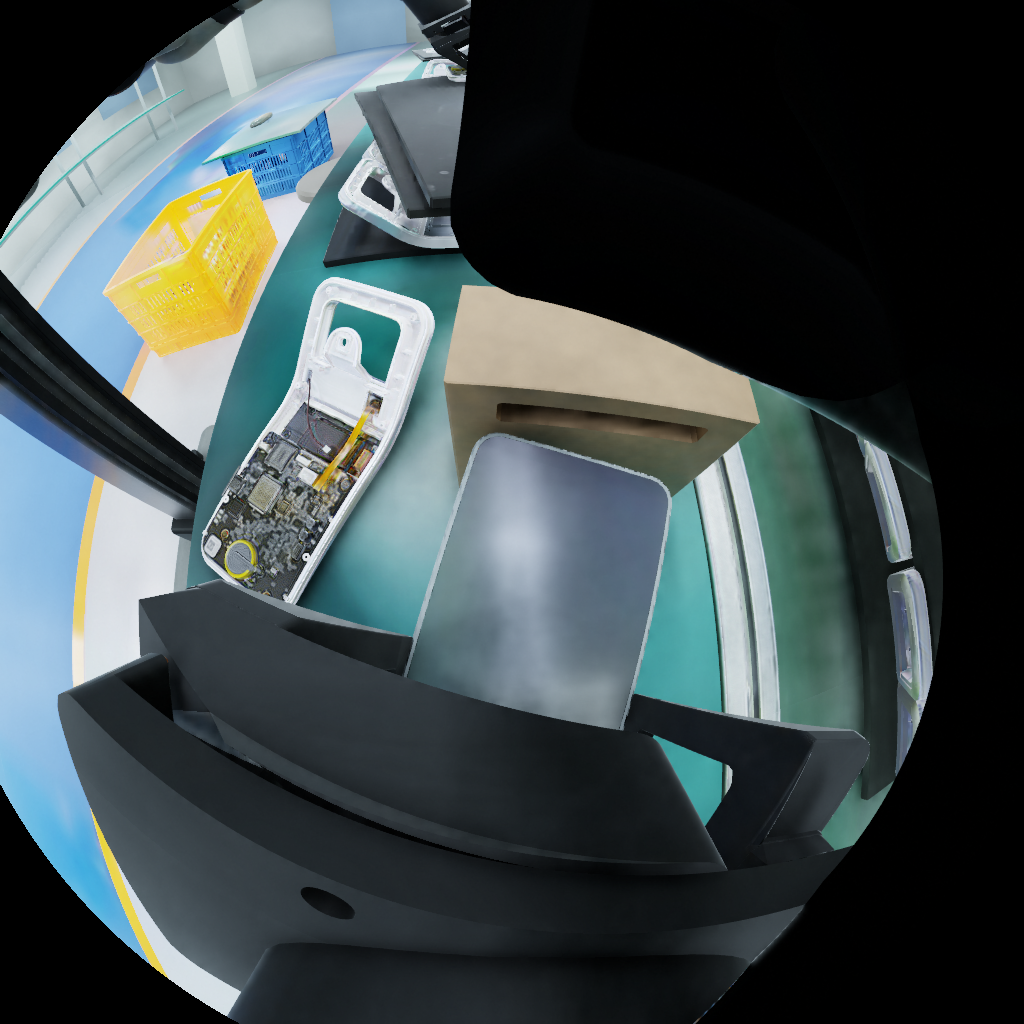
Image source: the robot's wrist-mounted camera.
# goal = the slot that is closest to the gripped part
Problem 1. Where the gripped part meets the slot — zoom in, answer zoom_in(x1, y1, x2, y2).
zoom_in(410, 330, 880, 800)
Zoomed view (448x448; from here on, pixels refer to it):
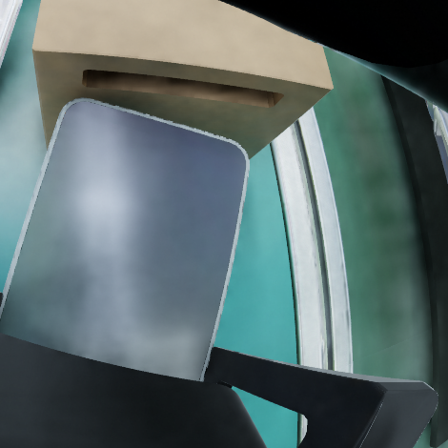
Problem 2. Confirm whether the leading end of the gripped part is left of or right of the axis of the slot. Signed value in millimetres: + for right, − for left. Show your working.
Leading end at (160, 122), slot at (187, 88)
Gap along the axis ≈ 8.3 mm
Pushed straight in, it lands at (160, 103)
Its miss has a component of 27.7 px left
Scale that way ≈ 2.68 px/mm
Offset = 27.7 / 2.68 = 10.3 mm
Answer: -10.3
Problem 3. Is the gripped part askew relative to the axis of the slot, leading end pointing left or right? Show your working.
Leading end at (160, 122)
50 mm back along its center line: (128, 253)
If it were straight, that would be at (159, 257)
The difference has a component of 31.2 px left
At about 2.95 px/mm, that's 31.2 / 2.95 = 10.6 mm
Its back end leans asin(10.6 / 50) = 12° that way, so its leading end points right
Answer: Right
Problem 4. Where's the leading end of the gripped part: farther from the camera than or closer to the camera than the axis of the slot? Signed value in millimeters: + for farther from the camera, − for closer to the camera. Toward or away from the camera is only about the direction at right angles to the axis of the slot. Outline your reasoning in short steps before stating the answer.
Leading end at (160, 122), slot at (187, 88)
Gap along the axis ≈ 8.3 mm
Pushed straight in, it lands at (160, 103)
Its miss has a component of 14.0 px farther from the camera
Scale that way ≈ 1.34 px/mm
Offset = 14.0 / 1.34 = 10.4 mm
Answer: 10.4
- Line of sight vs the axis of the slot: 59 degrees
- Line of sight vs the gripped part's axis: 64 degrees
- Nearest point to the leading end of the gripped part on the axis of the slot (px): (188, 108)
